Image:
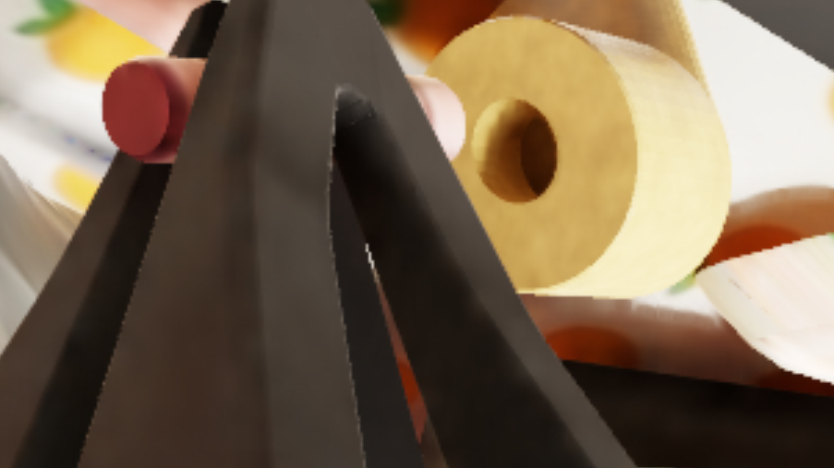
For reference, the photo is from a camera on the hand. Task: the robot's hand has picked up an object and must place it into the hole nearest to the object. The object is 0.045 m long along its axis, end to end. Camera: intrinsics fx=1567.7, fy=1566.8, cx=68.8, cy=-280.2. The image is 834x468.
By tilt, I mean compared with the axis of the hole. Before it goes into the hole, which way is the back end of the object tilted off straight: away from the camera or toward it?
The back end is tilted 3° toward the camera.

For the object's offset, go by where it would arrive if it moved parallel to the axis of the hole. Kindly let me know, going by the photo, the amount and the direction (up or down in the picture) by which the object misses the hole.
Up, 1.6 mm

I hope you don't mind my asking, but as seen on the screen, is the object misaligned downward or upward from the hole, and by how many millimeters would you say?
Upward, 1.6 mm

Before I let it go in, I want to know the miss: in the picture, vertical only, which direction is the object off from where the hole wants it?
Up

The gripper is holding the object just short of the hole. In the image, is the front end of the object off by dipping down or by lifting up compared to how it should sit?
up

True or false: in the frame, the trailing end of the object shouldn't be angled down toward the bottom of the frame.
True

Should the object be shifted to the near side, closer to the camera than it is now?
No
